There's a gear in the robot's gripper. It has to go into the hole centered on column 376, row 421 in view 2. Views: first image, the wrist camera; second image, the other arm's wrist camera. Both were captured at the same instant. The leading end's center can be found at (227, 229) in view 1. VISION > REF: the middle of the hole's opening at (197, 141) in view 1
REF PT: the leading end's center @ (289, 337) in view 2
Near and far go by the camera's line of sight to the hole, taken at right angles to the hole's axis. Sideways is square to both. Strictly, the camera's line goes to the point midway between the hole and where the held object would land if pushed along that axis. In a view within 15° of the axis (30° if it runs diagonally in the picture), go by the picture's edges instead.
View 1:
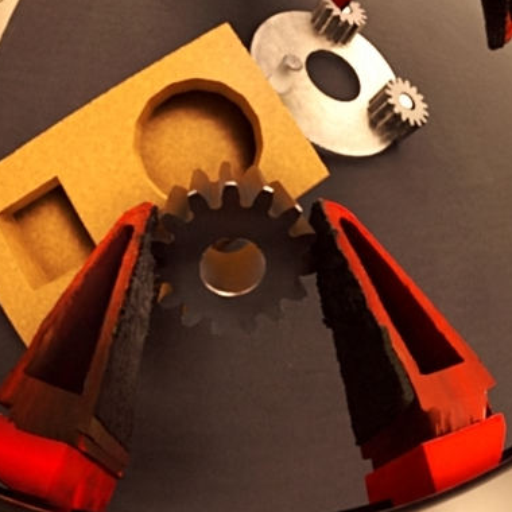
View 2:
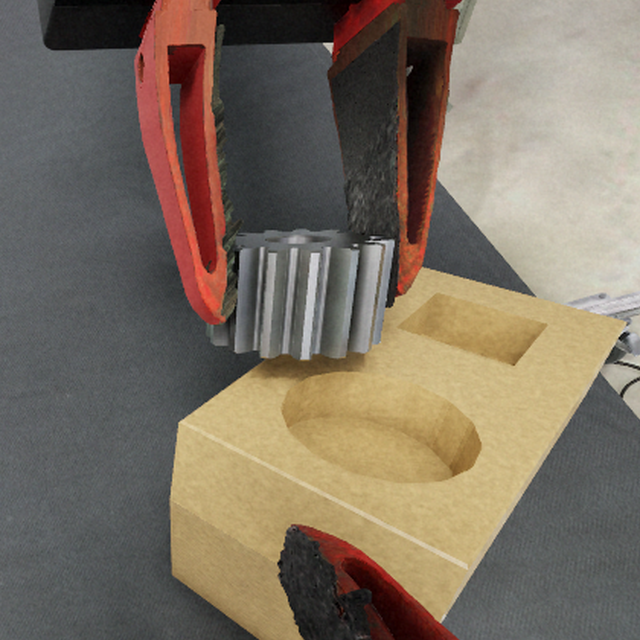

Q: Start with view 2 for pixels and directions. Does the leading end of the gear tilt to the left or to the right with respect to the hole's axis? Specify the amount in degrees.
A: right, 8°

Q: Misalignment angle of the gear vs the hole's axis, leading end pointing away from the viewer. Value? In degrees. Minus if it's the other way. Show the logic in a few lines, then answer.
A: If it were straight, the gear would be seen about 62° from end-on
It's seen about 75° from end-on
Its rear end leans 75 - 62 = 13° away from the viewer, so its leading end points toward the viewer
Final answer: -13

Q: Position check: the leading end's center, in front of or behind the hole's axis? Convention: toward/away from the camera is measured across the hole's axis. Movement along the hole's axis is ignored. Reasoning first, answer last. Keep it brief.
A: Leading end at (289, 337), hole at (376, 421)
Gap along the axis ≈ 8.5 mm
Pushed straight in, it lands at (283, 364)
Its miss has a component of 34.9 px away from the viewer
Scale that way ≈ 2.12 px/mm
Offset = 34.9 / 2.12 = 16.5 mm
Final answer: behind

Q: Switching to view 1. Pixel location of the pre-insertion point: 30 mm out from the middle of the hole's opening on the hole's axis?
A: (197, 125)

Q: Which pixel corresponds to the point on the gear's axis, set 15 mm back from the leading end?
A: (230, 250)

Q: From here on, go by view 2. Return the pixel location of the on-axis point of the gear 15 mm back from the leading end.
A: (294, 279)

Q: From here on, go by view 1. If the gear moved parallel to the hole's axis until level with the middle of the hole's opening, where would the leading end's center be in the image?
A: (225, 226)

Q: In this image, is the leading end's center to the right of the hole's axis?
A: yes

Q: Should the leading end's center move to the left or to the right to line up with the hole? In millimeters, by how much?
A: left, 9.1 mm
